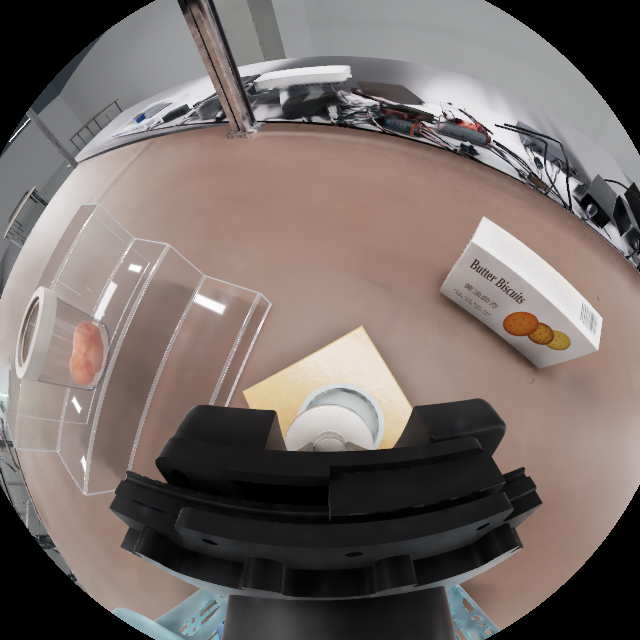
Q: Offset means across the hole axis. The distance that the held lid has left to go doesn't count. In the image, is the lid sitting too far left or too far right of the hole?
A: Left
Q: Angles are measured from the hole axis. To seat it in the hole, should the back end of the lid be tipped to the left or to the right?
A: left
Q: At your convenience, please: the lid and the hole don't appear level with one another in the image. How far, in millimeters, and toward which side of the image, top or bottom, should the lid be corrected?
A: Toward the top, 11.6 mm
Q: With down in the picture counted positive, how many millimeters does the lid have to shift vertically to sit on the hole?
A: -11.6 mm
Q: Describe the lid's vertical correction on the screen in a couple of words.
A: Move it up
